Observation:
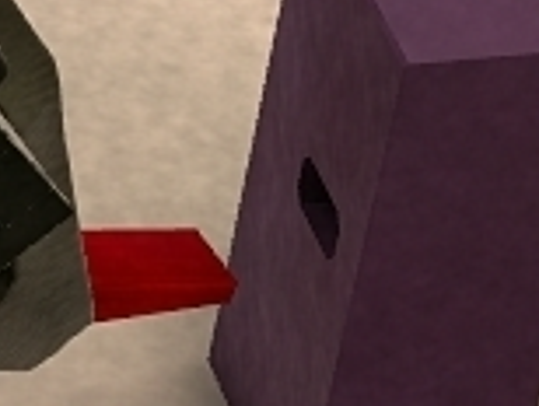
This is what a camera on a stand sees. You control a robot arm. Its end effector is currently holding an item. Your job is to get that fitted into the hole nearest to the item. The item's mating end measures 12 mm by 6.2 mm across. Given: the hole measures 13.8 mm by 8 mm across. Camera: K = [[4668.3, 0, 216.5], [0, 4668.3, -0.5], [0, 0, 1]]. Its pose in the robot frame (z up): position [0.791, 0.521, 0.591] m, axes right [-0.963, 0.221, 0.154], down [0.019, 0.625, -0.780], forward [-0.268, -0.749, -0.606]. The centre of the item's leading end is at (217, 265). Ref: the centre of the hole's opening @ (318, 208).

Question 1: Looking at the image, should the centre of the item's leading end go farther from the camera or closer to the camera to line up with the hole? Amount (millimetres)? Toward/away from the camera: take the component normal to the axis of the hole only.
4 mm closer
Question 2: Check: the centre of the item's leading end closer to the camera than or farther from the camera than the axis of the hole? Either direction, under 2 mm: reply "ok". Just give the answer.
farther
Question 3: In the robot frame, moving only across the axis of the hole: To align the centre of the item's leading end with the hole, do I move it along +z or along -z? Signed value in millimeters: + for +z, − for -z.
7
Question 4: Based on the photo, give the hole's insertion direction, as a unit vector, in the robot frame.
[-1.00, -0.09, 0.00]
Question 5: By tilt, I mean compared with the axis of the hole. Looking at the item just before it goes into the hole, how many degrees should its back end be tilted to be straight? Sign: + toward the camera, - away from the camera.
-16°
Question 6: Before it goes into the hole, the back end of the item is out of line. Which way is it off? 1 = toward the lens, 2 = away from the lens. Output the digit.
1
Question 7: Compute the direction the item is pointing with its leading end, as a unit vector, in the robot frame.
[-0.94, -0.27, -0.20]
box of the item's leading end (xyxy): [192, 227, 243, 303]
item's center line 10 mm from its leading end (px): (151, 271)
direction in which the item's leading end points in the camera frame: [0.82, -0.03, 0.58]
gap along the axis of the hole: 12 mm
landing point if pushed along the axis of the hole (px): (310, 256)
